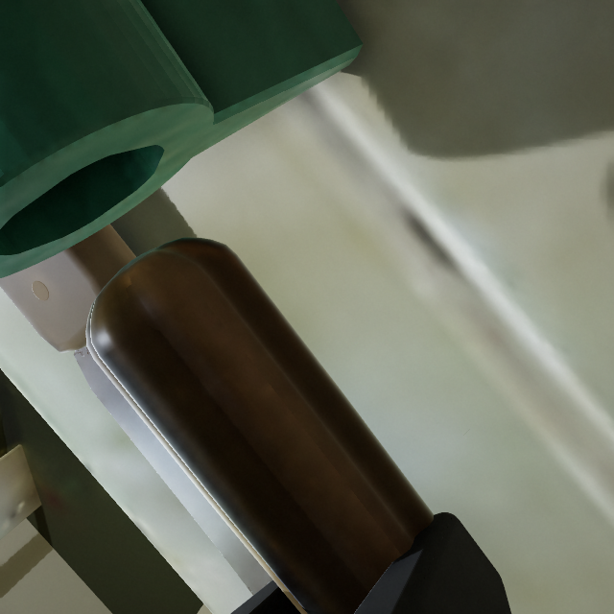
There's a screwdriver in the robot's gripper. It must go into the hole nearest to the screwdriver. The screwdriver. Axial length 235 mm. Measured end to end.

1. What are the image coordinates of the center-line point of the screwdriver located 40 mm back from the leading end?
(319, 488)
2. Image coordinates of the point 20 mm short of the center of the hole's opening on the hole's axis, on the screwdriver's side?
(173, 324)
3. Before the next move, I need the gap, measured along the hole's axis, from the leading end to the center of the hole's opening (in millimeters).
10 mm
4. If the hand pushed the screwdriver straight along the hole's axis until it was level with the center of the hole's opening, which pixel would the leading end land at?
(78, 193)
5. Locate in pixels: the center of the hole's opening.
(84, 201)
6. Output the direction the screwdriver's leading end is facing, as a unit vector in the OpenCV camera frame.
[-0.60, -0.77, -0.19]
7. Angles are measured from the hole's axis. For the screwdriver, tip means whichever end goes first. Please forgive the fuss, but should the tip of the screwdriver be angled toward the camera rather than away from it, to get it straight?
No
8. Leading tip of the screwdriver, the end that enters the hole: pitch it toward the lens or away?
Away
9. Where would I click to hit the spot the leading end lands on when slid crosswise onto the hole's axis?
(131, 266)
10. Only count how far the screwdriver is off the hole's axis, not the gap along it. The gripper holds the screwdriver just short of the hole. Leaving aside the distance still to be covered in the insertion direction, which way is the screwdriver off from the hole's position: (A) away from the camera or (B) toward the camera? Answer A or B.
B
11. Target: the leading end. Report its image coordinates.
(129, 263)
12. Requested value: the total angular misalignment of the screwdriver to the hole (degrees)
6°
